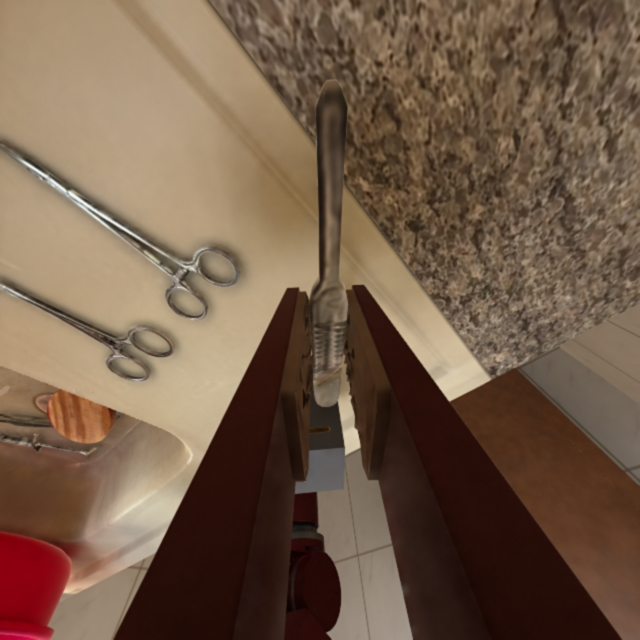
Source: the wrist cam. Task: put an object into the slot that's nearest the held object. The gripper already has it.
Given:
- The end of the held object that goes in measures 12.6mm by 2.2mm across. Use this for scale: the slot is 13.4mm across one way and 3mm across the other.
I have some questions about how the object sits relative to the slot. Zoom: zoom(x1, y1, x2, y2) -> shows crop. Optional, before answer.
zoom(270, 350, 390, 470)
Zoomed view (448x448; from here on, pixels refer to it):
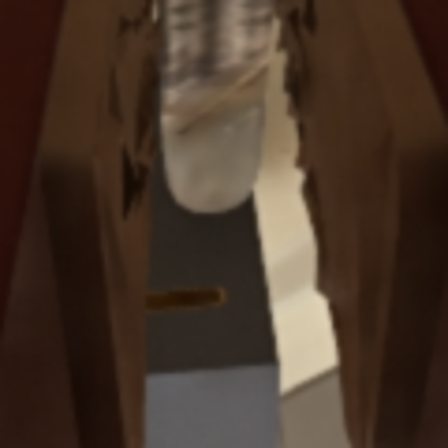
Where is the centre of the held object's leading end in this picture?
(212, 207)
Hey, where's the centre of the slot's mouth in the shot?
(180, 299)
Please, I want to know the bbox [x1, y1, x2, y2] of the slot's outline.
[139, 288, 221, 310]
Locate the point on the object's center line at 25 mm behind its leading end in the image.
(213, 160)
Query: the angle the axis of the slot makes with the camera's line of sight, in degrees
31.0
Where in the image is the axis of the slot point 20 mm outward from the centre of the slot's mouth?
(173, 224)
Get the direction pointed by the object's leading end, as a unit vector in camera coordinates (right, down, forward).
[0.02, 0.55, 0.83]
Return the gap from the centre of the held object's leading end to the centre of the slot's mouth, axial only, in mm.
19
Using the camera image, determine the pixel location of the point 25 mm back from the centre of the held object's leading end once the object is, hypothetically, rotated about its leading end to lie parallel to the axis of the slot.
(206, 95)
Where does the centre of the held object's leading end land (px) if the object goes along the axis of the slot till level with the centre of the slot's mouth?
(215, 279)
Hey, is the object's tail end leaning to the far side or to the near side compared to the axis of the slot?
Near side
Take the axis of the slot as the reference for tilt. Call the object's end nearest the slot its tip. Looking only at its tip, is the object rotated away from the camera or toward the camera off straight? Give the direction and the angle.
Away from the camera, 22.6°
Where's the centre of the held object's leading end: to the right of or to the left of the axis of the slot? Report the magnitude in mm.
6 mm right
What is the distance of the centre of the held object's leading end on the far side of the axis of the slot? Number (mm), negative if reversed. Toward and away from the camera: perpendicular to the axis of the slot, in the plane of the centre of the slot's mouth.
3
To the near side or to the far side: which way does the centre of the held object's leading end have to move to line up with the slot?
Near side
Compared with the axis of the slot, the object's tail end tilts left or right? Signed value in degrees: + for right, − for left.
0.2
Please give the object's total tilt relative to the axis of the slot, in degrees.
22.6
